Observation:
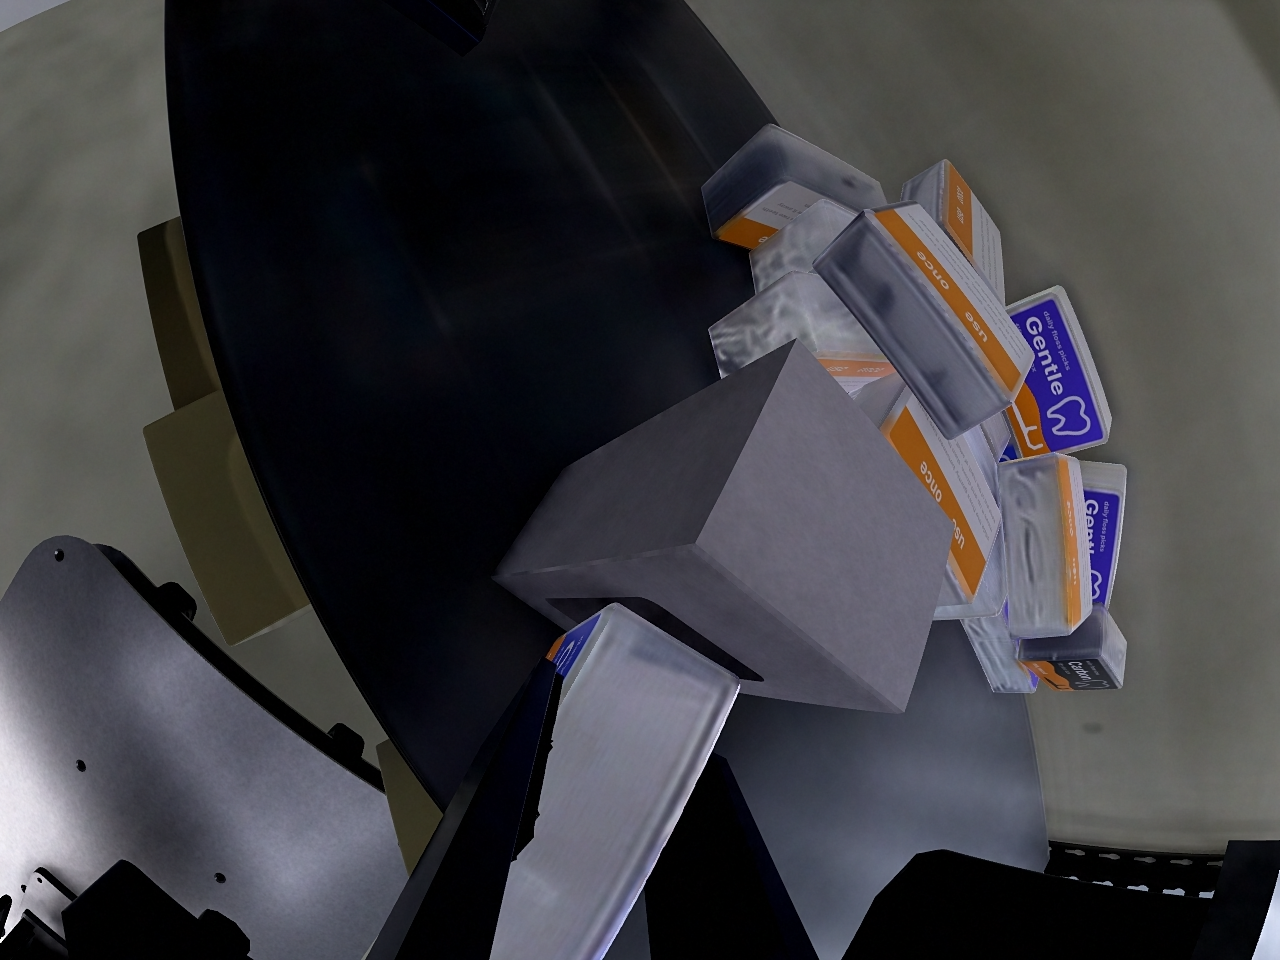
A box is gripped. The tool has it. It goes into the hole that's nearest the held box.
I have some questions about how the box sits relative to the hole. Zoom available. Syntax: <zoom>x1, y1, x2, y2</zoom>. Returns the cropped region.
<zoom>430, 430, 960, 960</zoom>
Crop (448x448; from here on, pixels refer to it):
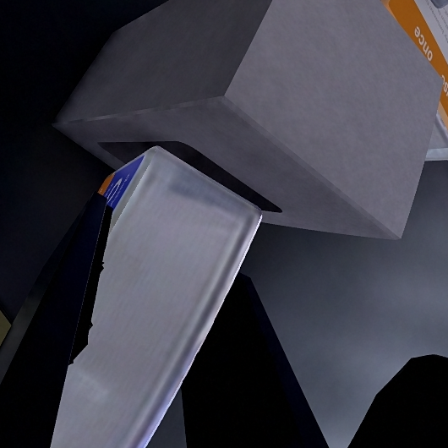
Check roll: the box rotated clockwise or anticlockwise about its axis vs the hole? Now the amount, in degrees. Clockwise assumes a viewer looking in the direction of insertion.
14 deg anticlockwise
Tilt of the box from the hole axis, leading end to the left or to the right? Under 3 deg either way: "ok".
ok
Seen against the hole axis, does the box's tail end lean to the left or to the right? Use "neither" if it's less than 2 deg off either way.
neither
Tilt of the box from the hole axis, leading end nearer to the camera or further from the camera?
further
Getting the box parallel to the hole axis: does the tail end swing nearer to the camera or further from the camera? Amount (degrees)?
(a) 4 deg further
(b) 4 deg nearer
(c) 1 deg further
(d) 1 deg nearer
a
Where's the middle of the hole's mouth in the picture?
(178, 175)
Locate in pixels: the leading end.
(177, 186)
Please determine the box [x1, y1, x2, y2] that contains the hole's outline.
[94, 140, 287, 213]
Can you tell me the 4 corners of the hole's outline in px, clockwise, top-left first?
(94, 142), (184, 140), (287, 213), (174, 196)
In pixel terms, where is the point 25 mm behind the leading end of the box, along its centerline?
(138, 259)
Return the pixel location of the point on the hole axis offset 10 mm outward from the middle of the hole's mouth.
(162, 204)
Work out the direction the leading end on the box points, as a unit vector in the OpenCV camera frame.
[0.45, -0.74, 0.50]
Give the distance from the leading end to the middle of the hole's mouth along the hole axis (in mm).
3
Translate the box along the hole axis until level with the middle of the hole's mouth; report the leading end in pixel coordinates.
(181, 179)
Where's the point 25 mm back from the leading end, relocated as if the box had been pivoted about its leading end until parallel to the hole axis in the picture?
(137, 259)
